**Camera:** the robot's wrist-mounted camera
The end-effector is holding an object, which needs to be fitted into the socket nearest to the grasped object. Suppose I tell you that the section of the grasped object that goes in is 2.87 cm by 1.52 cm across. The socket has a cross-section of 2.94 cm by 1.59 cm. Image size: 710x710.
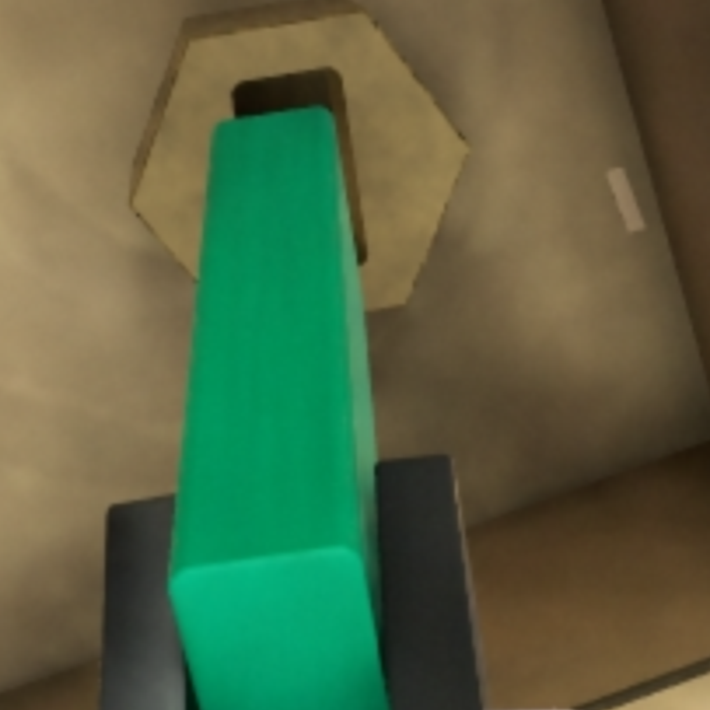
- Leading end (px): (289, 218)
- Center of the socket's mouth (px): (301, 176)
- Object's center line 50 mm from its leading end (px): (291, 431)
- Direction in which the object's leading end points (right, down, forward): [-0.03, -0.54, 0.84]
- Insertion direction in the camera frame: [-0.11, -0.32, 0.94]
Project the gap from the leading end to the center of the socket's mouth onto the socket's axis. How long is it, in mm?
Can't tell exactly from nearly end-on: probably 8 to 33 mm. A side view would help.
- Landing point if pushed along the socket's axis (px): (274, 177)
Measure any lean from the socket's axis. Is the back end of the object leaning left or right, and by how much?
Left, 4°
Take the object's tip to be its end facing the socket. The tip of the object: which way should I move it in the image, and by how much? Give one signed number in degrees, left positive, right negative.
4°
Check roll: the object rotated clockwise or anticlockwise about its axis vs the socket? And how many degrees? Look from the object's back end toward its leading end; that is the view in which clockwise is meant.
Anticlockwise, 1°
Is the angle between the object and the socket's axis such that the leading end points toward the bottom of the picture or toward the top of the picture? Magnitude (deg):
Up, 14°
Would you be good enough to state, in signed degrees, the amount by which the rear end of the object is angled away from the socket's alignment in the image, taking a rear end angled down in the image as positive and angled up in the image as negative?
+14°
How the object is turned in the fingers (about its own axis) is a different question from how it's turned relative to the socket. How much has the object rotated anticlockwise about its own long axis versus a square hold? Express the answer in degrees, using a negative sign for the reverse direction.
0
